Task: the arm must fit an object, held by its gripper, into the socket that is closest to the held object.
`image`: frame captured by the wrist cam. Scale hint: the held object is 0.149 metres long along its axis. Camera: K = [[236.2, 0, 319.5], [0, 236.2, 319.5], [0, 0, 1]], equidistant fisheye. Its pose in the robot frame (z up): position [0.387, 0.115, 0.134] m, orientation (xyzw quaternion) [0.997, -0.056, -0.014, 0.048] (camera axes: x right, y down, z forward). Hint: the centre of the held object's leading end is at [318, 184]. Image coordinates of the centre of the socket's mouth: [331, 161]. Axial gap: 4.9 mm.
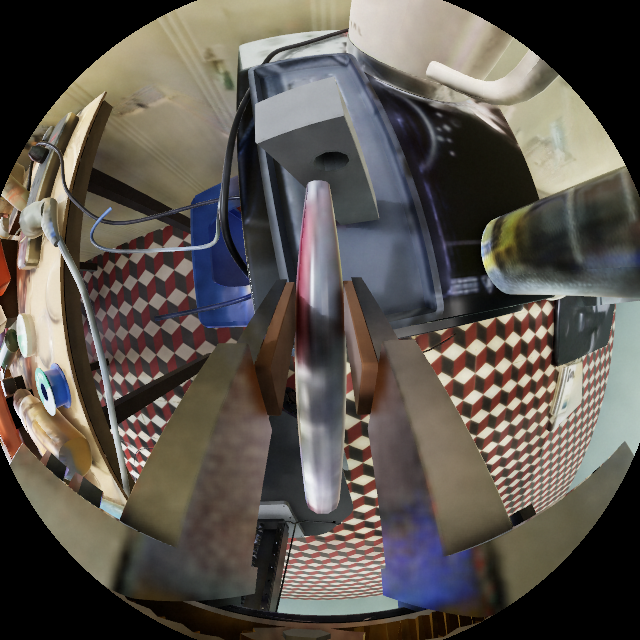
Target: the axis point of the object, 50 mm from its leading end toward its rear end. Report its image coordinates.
[320, 324]
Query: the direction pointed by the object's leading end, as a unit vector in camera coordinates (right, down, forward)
[-0.01, -0.98, -0.19]
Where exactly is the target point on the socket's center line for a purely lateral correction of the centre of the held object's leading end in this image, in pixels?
[333, 173]
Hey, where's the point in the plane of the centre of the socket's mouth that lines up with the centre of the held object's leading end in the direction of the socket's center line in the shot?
[316, 173]
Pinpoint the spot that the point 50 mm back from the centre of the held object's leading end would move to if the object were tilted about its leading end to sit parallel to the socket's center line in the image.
[335, 326]
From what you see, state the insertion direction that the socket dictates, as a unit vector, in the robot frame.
[0.00, 1.00, 0.00]
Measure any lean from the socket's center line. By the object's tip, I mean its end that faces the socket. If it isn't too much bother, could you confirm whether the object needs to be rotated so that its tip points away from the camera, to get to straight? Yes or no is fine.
Yes
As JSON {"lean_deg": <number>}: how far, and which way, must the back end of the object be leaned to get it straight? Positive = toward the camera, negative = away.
{"lean_deg": 5}
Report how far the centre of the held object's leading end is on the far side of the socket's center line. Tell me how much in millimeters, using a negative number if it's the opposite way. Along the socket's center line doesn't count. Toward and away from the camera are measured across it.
7
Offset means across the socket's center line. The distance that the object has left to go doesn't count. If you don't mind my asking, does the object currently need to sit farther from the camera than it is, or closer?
closer
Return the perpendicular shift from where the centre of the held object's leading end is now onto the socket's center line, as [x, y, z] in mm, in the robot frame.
[5.1, 0.0, 7.1]
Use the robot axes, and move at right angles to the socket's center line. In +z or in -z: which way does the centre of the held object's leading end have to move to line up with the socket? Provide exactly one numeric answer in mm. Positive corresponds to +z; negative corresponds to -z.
7
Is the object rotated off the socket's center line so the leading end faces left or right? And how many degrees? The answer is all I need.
Right, 6°
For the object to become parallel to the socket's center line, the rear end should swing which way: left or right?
Right
